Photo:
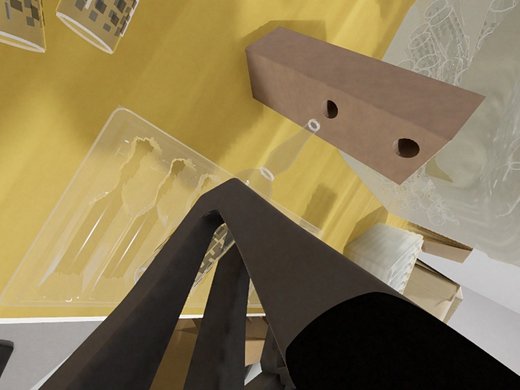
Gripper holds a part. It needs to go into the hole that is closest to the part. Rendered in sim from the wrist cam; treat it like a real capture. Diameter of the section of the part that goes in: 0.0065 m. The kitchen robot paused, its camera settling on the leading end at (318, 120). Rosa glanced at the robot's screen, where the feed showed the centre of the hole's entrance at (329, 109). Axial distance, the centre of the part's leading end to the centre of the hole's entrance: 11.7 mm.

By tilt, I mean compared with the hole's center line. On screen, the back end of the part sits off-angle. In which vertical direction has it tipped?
Down

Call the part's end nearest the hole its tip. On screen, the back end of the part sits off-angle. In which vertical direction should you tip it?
Up

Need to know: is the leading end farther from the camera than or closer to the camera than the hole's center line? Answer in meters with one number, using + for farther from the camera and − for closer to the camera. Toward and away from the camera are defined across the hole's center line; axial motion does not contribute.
-0.004

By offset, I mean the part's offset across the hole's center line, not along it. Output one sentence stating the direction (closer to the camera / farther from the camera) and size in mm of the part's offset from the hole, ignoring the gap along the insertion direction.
The part is 4 mm closer to the camera.

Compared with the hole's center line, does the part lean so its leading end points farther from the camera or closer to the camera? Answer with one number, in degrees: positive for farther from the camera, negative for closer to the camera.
-1

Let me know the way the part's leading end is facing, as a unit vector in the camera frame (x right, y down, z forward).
[0.67, -0.71, 0.22]

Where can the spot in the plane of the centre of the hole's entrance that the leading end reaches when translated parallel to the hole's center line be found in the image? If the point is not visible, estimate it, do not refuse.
(335, 105)

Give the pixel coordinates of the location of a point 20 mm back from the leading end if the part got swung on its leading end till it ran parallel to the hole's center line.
(284, 149)
